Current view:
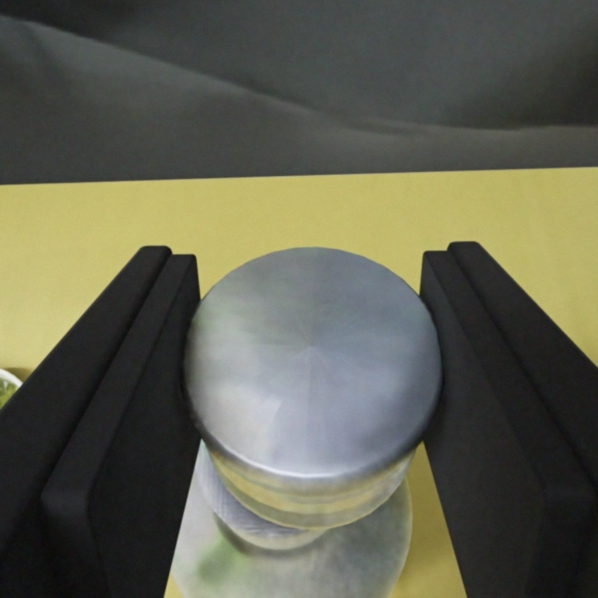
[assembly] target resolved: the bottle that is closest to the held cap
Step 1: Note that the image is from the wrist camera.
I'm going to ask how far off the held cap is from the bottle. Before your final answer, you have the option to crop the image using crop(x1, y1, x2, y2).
crop(170, 238, 530, 598)
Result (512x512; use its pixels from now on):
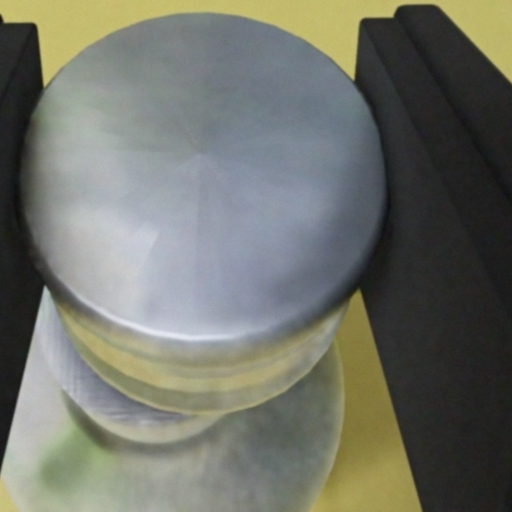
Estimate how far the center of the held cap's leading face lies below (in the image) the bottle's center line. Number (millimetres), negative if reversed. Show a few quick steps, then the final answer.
Bottom at (200, 261), bottle at (149, 302)
Gap along the axis ≈ 18.0 mm
Pushed straight on, it lands at (199, 305)
Its miss has a component of 3.0 px down in the image
Scale that way ≈ 8.56 px/mm
Offset = 3.0 / 8.56 = 0.4 mm
Answer: 0.4
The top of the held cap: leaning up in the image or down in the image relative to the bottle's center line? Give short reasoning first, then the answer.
Bottom at (200, 261)
20 mm back along its center line: (201, 168)
If it were straight, that would be at (202, 186)
The difference has a component of 18.6 px up in the image
At about 12.14 px/mm, that's 18.6 / 12.14 = 1.5 mm
Its top leans asin(1.5 / 20) = 4° that way, so its bottom points down in the image
Answer: Up
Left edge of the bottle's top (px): (34, 302)
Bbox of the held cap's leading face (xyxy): [54, 132, 348, 417]
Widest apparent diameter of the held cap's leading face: 296 px
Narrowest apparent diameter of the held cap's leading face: 283 px
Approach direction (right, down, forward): [0.01, 0.47, 0.88]
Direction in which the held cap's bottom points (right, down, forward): [0.01, 0.54, 0.84]
